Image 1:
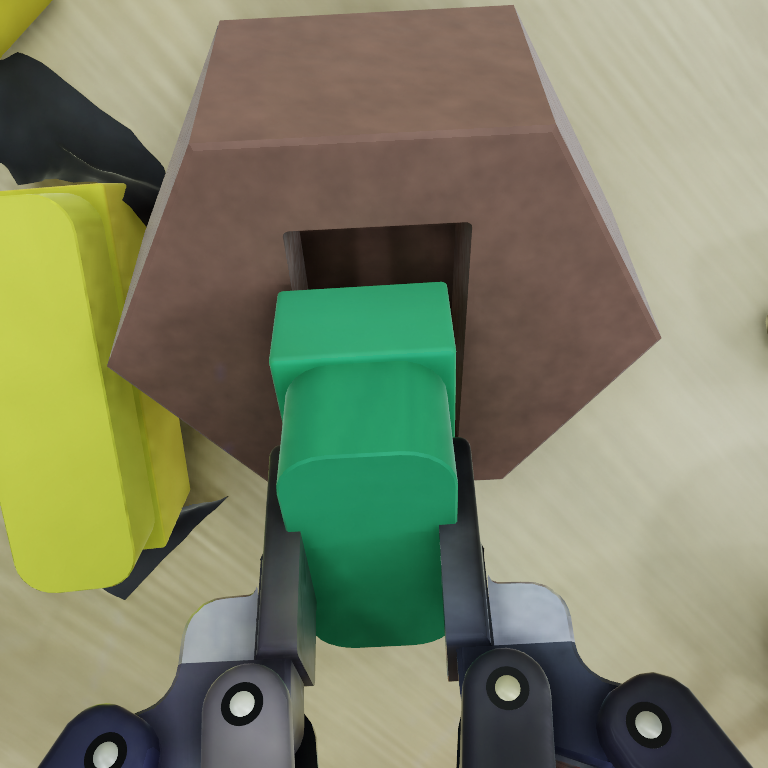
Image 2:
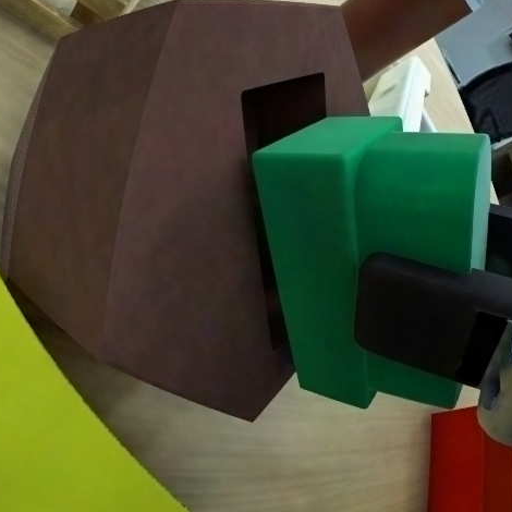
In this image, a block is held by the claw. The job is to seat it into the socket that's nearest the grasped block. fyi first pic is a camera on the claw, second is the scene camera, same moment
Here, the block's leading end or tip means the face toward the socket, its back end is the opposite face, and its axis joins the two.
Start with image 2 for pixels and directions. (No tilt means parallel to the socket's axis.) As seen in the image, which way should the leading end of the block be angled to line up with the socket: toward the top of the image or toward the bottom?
top
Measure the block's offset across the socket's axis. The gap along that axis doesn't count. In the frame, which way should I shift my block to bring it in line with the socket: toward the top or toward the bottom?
top
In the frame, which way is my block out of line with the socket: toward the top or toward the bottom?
bottom
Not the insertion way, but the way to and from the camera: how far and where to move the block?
2.9 mm closer to the camera
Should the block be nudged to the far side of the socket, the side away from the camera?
No
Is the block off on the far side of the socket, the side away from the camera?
Yes
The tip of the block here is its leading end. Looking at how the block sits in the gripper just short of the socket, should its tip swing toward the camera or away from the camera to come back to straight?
Its tip should swing 3° toward the camera.
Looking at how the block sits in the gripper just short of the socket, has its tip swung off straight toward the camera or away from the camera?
Its tip has swung 3° away from the camera.
